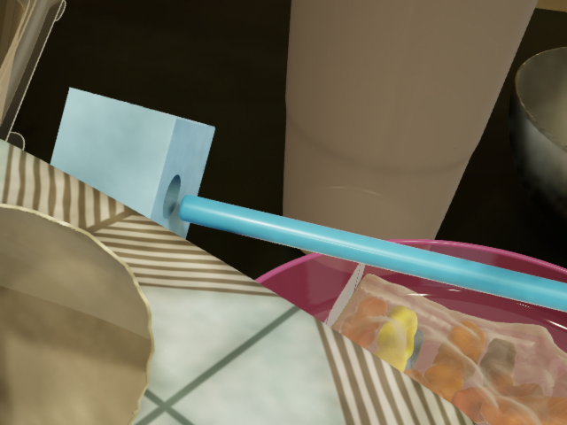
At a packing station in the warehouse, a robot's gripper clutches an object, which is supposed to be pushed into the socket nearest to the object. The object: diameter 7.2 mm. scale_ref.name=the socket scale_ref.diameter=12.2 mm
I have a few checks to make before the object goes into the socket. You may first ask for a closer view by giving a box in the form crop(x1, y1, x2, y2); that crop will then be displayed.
crop(150, 120, 290, 260)
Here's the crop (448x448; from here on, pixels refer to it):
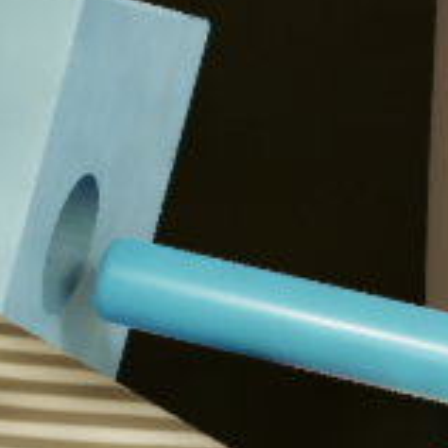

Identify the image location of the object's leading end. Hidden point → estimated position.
(101, 276)

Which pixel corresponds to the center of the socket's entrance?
(70, 244)

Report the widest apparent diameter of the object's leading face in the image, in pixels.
87 px

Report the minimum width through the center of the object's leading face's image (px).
17 px

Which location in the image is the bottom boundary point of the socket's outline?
(49, 315)

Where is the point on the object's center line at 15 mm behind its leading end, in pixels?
(276, 317)

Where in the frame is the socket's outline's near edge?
(50, 238)

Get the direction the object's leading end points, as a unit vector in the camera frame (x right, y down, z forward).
[-0.97, -0.23, 0.08]

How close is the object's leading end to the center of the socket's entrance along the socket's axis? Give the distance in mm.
3 mm

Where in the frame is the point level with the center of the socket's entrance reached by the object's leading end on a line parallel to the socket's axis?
(68, 266)

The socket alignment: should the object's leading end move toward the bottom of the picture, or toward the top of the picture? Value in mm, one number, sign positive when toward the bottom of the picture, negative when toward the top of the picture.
-2

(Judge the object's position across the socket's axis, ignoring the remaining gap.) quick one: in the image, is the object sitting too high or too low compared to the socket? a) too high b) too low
b

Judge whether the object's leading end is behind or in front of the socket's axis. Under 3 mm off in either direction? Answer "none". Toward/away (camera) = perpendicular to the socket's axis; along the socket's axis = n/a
none

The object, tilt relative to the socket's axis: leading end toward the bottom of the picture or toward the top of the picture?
Down
